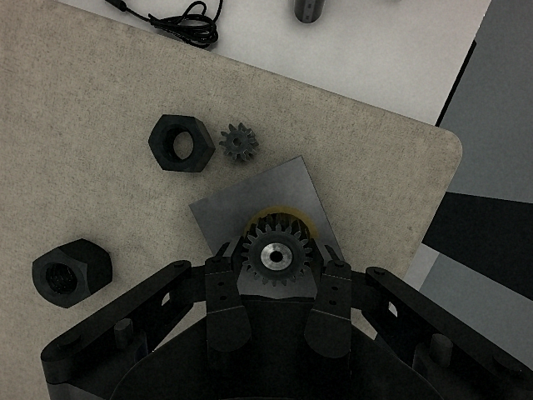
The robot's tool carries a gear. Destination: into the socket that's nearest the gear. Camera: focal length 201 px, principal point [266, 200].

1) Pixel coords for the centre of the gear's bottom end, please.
[276, 242]

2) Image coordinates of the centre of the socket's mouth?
[280, 243]

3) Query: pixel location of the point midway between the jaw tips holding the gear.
[276, 251]

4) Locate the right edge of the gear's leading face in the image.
[308, 243]

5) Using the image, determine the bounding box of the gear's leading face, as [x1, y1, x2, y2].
[245, 213, 308, 269]

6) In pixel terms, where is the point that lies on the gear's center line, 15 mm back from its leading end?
[276, 252]

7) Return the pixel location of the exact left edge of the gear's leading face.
[245, 242]

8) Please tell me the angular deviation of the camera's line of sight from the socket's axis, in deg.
21

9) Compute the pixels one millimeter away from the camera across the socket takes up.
1.2

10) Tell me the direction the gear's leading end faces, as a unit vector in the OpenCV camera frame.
[0.06, -0.29, 0.95]

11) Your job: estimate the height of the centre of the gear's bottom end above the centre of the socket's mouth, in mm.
4.5

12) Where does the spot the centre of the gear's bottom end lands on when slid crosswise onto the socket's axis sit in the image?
[280, 245]

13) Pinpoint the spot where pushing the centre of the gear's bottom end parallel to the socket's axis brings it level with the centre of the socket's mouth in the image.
[276, 240]

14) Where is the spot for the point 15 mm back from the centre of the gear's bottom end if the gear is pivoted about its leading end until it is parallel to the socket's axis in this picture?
[276, 250]

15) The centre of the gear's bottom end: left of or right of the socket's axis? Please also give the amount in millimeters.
3.1 mm left

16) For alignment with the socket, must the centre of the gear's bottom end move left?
No

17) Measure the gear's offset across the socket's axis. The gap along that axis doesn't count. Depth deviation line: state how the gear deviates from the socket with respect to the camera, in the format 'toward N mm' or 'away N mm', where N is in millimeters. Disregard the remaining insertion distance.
toward 2.2 mm

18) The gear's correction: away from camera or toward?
Away from the camera.

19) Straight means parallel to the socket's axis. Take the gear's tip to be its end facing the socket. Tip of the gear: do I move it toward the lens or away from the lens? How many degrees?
Away from the lens, 8°

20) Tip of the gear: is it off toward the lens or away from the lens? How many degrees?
Toward the lens, 8°
